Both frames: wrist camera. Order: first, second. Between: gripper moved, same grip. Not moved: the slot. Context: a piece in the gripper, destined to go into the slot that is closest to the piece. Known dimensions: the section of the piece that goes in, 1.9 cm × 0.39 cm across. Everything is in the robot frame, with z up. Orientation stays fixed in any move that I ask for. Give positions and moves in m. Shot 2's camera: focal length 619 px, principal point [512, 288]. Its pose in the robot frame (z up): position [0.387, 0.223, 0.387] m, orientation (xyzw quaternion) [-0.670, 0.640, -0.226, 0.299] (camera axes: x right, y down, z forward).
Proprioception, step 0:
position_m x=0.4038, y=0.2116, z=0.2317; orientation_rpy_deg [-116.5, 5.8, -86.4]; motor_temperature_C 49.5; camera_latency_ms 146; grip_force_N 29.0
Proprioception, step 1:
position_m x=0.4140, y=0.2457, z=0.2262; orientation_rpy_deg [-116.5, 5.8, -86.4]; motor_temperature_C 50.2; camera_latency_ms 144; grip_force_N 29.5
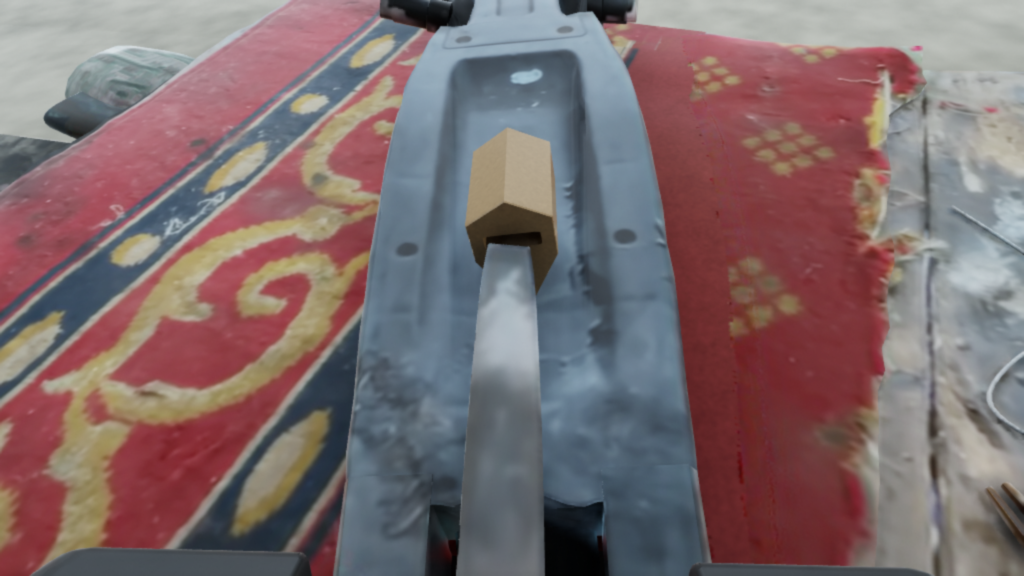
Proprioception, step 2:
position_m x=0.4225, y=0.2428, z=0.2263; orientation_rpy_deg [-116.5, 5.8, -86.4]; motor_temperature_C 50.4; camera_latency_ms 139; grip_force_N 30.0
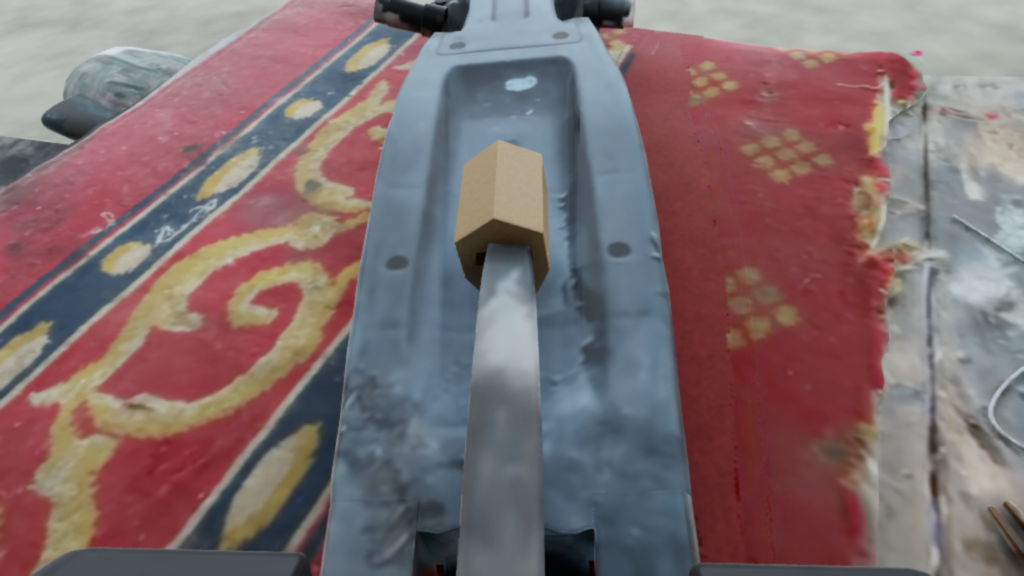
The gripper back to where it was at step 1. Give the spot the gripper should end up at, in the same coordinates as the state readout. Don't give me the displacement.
x=0.4140, y=0.2457, z=0.2262

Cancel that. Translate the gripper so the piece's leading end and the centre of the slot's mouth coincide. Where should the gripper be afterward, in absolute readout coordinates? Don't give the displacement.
x=0.4230, y=0.2455, z=0.2210
